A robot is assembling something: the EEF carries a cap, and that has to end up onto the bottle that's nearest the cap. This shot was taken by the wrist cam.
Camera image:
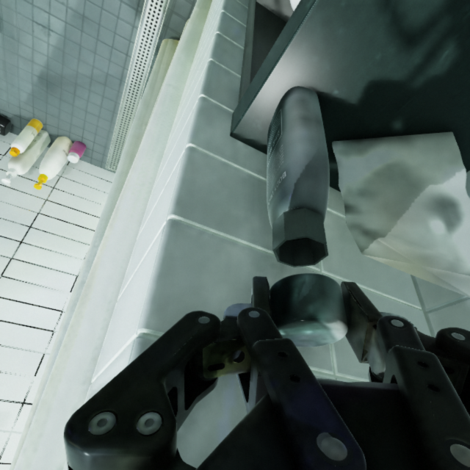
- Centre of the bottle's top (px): (301, 252)
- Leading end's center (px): (304, 289)
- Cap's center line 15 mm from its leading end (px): (306, 318)
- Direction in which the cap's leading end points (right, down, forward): [0.05, -0.79, 0.61]
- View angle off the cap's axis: 62°
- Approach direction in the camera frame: [0.06, -0.79, 0.61]
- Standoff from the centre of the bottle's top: 24.5 mm
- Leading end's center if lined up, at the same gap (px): (304, 292)
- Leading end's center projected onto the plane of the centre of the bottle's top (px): (300, 250)
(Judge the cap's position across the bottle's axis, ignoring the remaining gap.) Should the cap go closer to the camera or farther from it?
Farther
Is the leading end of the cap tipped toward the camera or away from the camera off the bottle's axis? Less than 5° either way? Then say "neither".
neither
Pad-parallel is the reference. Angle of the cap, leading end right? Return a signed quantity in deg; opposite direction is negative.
-1
